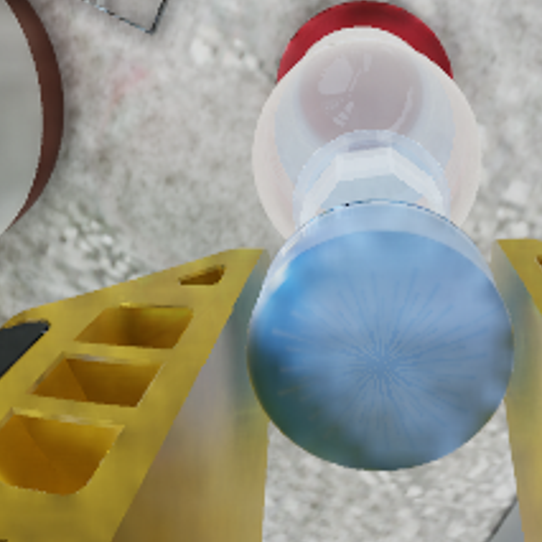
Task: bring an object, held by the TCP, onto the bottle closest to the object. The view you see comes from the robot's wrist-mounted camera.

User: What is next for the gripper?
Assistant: Swing the object's rear end 6.2° further from the camera, pivoting on its leading end. Move the object 1.8 mm nearer to the camera. Then slide it straight on.
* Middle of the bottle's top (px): x=374, y=238
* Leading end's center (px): x=379, y=310
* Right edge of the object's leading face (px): x=494, y=298
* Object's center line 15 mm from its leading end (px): x=380, y=351
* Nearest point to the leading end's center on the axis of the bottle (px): x=380, y=298
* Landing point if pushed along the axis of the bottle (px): x=373, y=248
